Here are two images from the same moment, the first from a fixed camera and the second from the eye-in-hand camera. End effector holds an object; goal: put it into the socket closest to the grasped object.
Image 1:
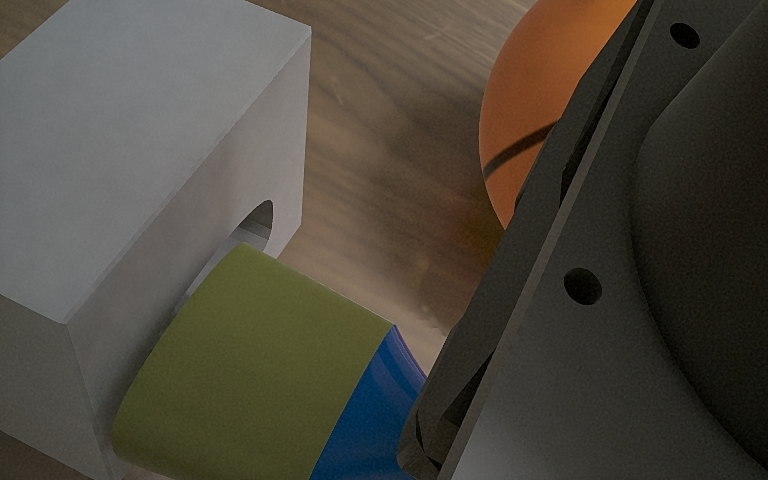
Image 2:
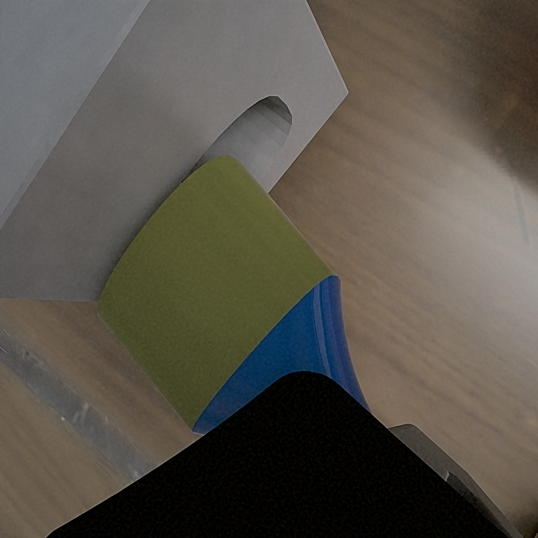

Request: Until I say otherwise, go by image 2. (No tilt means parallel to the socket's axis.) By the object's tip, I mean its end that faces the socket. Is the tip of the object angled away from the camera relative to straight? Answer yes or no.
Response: yes
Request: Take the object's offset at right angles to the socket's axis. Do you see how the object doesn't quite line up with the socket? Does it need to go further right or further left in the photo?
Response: It needs to go further right.
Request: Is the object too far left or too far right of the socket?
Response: left
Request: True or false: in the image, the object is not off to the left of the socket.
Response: False
